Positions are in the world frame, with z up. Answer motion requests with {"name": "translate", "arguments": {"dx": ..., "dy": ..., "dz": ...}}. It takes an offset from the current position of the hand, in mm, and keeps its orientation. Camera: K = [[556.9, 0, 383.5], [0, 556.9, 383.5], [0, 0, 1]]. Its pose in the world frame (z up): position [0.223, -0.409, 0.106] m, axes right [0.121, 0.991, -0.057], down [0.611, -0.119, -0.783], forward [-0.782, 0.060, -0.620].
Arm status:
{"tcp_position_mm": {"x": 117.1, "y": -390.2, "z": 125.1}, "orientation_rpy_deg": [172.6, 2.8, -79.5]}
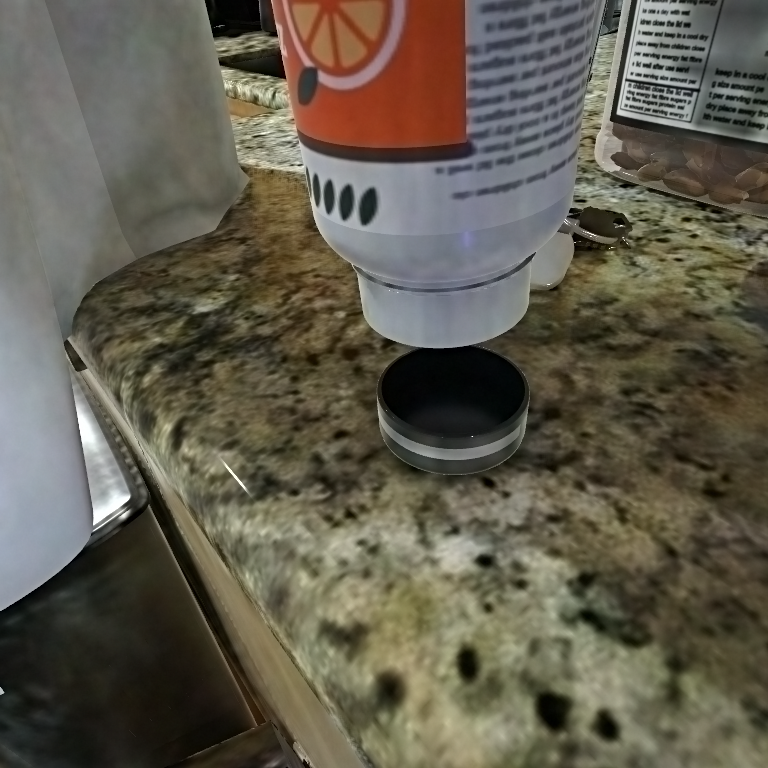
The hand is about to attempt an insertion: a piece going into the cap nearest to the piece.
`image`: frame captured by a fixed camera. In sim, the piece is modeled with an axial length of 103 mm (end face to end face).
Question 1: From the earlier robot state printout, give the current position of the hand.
{"x": 117.1, "y": -390.2, "z": 125.1}
